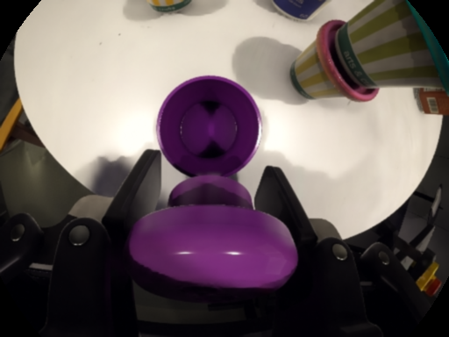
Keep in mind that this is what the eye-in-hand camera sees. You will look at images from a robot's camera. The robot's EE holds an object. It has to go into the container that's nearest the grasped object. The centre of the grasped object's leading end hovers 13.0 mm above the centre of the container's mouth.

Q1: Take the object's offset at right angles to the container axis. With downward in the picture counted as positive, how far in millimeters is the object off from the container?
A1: +27.1 mm
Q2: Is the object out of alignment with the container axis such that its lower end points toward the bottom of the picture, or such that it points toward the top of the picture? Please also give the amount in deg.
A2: 26 degrees up
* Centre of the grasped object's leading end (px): (210, 207)
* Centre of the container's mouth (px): (209, 127)
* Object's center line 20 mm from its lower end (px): (210, 261)
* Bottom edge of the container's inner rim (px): (209, 177)
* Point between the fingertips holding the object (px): (210, 176)
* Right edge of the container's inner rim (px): (258, 128)
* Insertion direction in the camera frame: [-0.10, -0.21, 0.97]
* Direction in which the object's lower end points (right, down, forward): [-0.05, -0.61, 0.79]
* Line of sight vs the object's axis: 51 degrees
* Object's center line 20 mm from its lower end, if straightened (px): (211, 241)
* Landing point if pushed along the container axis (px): (209, 193)
